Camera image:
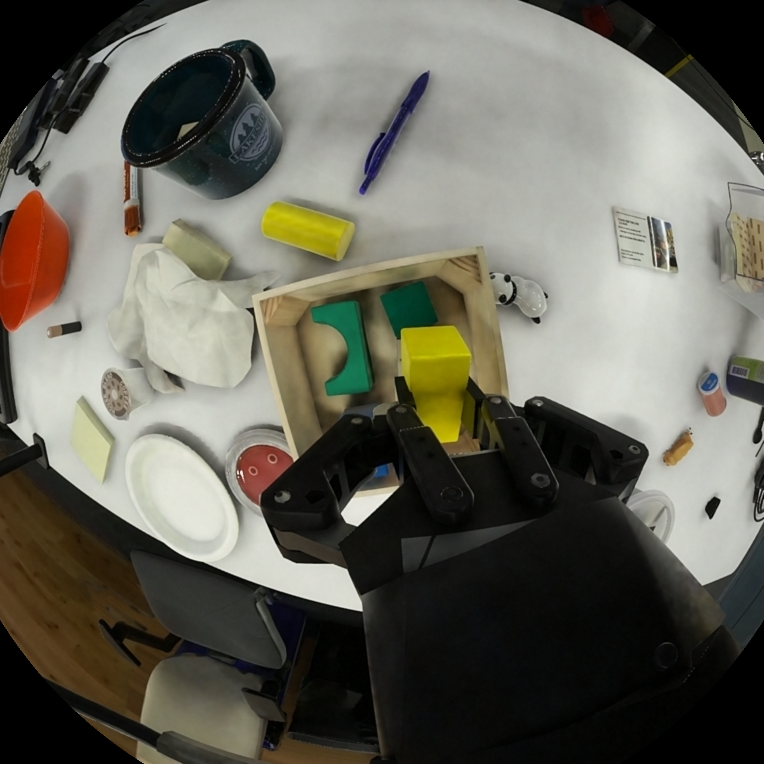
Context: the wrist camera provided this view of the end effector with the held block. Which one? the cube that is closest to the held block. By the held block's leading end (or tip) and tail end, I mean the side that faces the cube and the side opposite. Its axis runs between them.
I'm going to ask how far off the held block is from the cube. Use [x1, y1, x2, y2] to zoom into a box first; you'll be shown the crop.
[350, 290, 500, 440]
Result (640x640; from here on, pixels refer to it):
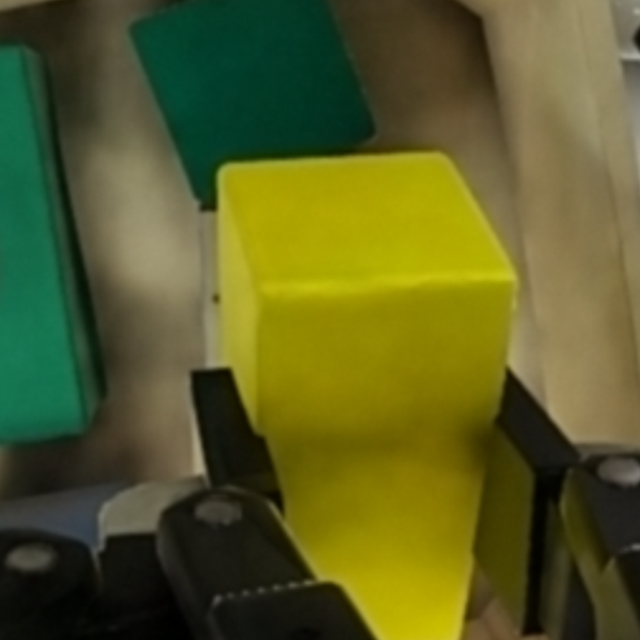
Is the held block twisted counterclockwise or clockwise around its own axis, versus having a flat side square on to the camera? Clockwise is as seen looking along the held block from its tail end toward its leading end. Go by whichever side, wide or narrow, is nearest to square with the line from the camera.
Clockwise
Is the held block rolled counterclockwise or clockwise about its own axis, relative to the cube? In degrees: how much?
0 degrees
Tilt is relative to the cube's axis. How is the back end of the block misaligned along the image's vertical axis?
Tilted down
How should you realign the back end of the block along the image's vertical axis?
Tilt it up
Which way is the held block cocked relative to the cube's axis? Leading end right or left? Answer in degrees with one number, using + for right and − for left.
-6
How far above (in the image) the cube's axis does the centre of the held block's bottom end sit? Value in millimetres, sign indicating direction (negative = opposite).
-3
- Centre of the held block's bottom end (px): [327, 351]
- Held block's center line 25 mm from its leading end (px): [361, 474]
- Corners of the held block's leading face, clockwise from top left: [217, 162], [448, 150], [412, 503], [222, 519]
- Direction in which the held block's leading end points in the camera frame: [-0.06, -0.62, 0.78]
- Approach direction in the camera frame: [0.05, -0.19, 0.98]
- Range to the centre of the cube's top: 19.5 cm
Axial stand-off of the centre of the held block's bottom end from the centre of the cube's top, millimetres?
Unclear when looking along the axis: about 5 to 26 mm. A side view would settle it.
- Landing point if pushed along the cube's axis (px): [316, 332]
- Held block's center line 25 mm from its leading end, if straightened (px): [346, 385]
